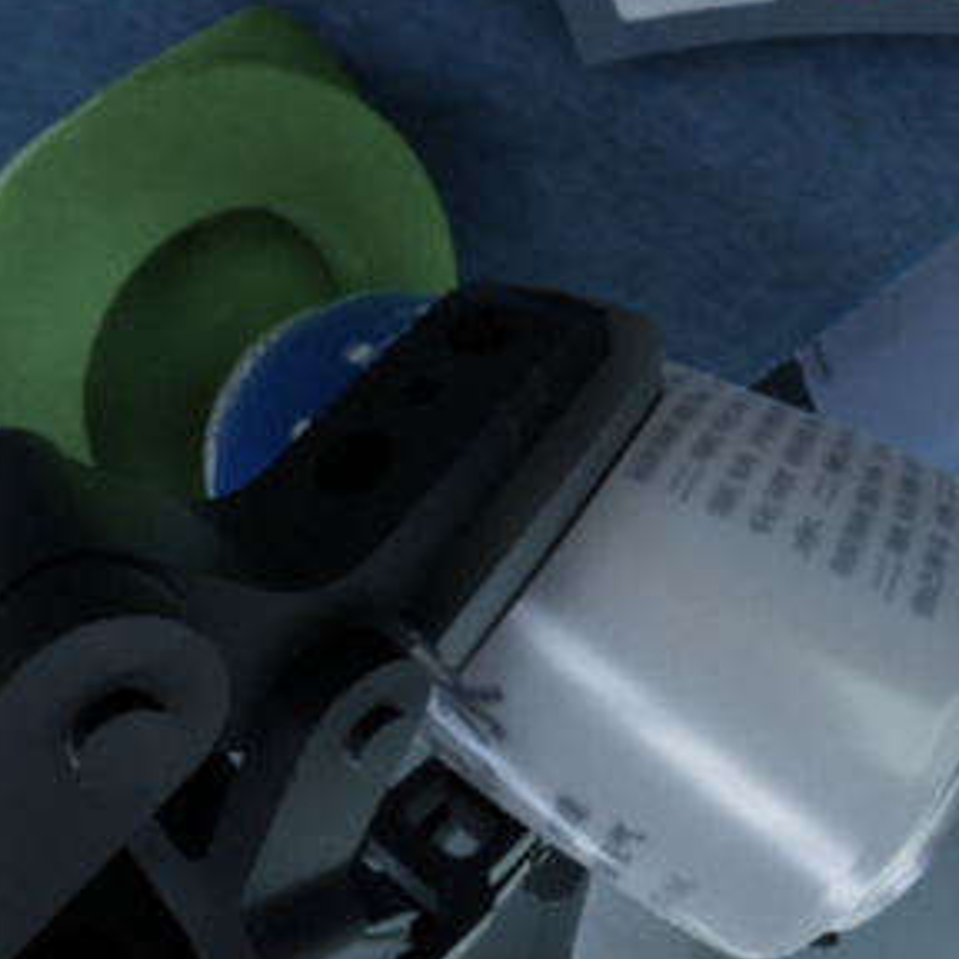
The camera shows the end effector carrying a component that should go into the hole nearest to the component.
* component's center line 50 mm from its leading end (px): (523, 545)
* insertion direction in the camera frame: [-0.75, -0.40, 0.53]
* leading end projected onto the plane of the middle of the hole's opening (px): (297, 422)
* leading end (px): (321, 435)
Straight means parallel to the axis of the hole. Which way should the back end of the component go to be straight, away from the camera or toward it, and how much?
Away from the camera, 2 degrees.
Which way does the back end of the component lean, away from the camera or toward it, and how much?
Toward the camera, 2 degrees.
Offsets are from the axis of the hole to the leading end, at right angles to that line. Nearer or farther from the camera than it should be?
farther
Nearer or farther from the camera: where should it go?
nearer
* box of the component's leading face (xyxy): [203, 305, 415, 554]
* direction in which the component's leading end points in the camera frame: [-0.74, -0.38, 0.56]
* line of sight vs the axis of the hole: 36°
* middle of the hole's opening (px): (253, 386)
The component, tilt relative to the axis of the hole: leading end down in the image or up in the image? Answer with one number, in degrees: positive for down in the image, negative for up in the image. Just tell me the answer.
1
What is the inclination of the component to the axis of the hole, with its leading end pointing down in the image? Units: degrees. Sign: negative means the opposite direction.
1
